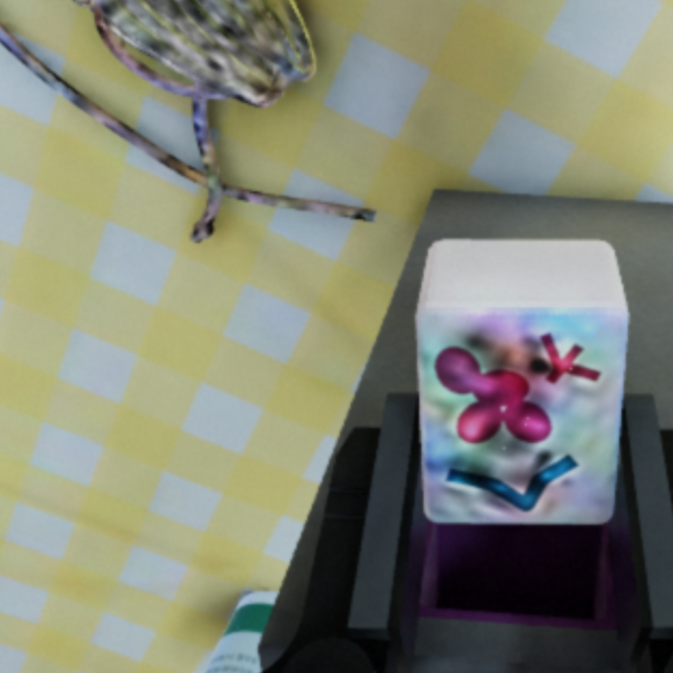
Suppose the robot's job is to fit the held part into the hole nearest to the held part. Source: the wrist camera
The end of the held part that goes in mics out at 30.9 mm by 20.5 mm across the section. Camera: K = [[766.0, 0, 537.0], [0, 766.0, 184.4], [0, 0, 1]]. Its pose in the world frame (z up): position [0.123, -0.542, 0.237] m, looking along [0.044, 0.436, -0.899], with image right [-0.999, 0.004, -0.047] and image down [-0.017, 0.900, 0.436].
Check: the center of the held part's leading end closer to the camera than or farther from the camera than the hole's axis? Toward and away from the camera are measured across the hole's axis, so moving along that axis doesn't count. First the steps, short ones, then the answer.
Leading end at [518, 479], hole at [516, 557]
Gap along the axis ≈ 15.0 mm
Pushed straight in, it lands at [515, 539]
Its miss has a component of 17.6 px farther from the camera
Scale that way ≈ 4.82 px/mm
Offset = 17.6 / 4.82 = 3.7 mm
Answer: farther
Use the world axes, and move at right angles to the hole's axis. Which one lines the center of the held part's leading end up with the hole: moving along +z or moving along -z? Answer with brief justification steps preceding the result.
Move right ≈ 0.3 mm, along [-1.00, 0.05, -0.03]
Move farther from the camera ≈ -3.6 mm, along [0.03, 0.00, -1.00]
z: 0.3 × -0.03 + -3.6 × -1.0 = 3.6 mm
Answer: +z
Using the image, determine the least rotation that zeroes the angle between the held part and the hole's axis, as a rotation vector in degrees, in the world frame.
[0, 0, 0]
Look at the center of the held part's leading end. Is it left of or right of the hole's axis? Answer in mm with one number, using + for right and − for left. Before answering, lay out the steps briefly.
Leading end at [518, 479], hole at [516, 557]
Gap along the axis ≈ 15.0 mm
Pushed straight in, it lands at [515, 539]
Its miss has a component of 1.6 px left
Scale that way ≈ 5.57 px/mm
Offset = 1.6 / 5.57 = 0.3 mm
Answer: -0.3
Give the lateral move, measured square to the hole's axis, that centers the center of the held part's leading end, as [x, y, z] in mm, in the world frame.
[-0.4, 0.0, 3.6]
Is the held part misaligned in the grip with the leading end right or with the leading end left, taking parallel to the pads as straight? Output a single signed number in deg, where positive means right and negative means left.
0
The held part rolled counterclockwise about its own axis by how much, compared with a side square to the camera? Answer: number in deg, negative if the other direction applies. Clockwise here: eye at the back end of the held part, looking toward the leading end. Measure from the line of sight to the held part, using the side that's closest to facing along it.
2
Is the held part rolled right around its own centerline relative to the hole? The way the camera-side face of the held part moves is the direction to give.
yes
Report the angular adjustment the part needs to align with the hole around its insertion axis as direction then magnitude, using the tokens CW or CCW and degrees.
CW 4
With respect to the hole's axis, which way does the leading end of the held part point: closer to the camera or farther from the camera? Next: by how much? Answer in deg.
0 degrees
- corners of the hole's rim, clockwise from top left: [437, 502], [604, 514], [607, 620], [416, 606]
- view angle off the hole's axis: 38 degrees
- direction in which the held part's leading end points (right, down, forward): [-0.04, 0.90, 0.43]
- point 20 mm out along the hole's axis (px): [520, 475]
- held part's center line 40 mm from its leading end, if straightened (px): [527, 285]
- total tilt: 0 degrees
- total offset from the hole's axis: 3.7 mm
